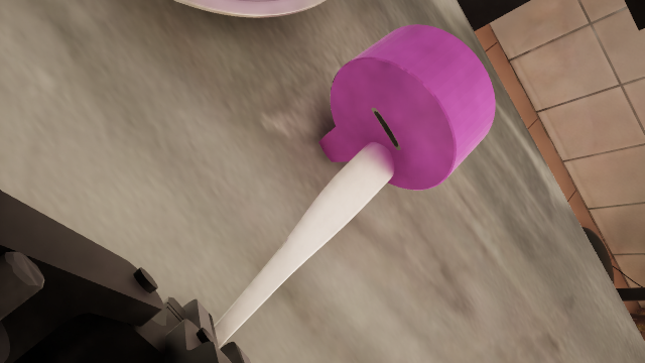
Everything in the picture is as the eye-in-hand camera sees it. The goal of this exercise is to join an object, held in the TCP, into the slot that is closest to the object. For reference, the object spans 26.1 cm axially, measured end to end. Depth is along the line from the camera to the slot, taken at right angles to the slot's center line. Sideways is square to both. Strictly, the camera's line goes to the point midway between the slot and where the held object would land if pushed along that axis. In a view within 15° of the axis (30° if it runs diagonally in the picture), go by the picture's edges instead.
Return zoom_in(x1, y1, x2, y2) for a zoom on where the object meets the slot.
zoom_in(300, 70, 480, 250)
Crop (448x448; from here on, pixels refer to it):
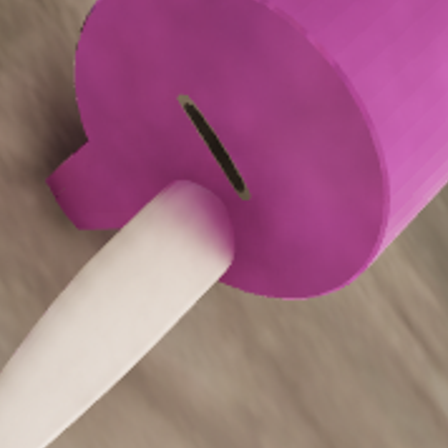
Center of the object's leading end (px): (220, 202)
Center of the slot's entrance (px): (216, 147)
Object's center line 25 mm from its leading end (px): (131, 298)
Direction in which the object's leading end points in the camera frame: [0.60, -0.61, 0.52]
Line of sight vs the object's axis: 51°
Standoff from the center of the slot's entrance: 7 mm
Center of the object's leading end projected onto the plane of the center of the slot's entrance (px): (246, 179)
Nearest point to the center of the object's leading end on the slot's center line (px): (189, 170)
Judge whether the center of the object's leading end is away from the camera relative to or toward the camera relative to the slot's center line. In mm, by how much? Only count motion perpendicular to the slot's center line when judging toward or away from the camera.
0 mm
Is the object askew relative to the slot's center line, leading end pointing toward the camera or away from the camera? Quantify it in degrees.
1° away
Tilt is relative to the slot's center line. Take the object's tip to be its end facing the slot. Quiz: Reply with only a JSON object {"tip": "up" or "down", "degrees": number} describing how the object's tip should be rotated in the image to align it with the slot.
{"tip": "down", "degrees": 4}
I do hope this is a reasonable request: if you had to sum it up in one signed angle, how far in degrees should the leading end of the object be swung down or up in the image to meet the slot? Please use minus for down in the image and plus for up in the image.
-4°
